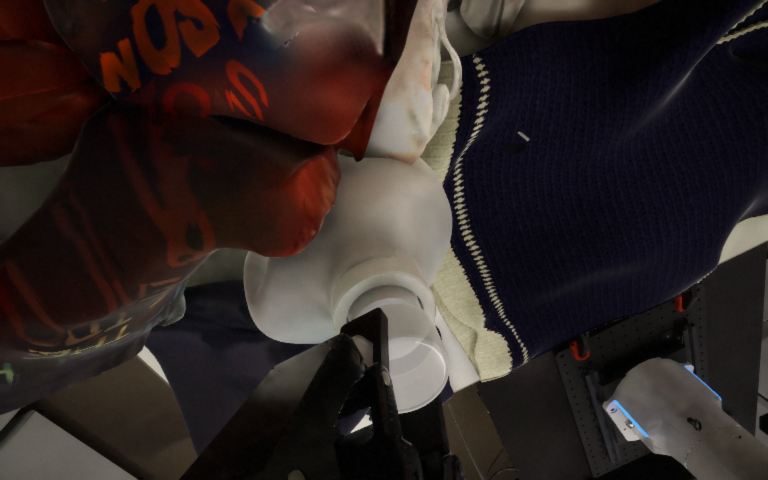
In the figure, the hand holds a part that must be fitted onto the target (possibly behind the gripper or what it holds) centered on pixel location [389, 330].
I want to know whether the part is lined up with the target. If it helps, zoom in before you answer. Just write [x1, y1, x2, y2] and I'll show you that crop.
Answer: [310, 280, 440, 410]
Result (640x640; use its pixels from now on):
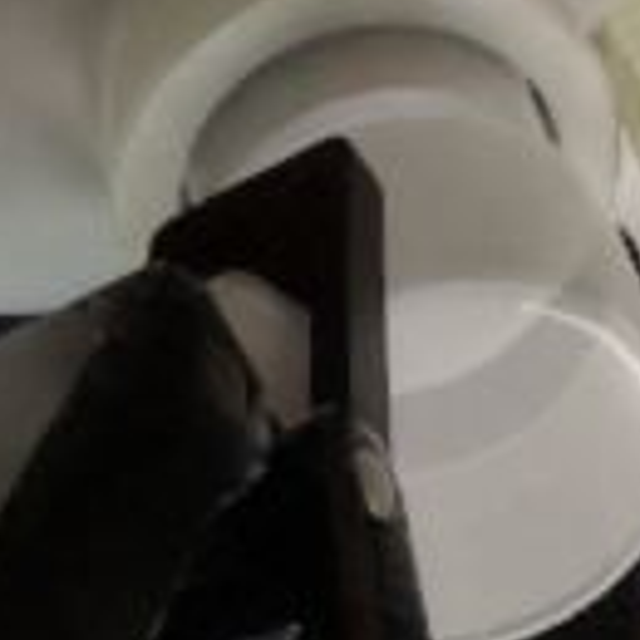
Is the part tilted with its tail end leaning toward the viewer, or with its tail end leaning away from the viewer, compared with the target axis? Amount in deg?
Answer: 3° toward
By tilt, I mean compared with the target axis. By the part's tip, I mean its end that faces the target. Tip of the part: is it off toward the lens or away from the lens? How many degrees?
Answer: Away from the lens, 3°
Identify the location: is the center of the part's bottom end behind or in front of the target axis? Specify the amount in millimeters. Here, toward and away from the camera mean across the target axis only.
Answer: 0 mm
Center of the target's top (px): (390, 249)
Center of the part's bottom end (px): (403, 301)
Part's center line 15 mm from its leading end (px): (431, 397)
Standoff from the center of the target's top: 8 mm
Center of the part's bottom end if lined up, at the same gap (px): (403, 299)
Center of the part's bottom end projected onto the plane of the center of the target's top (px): (390, 251)
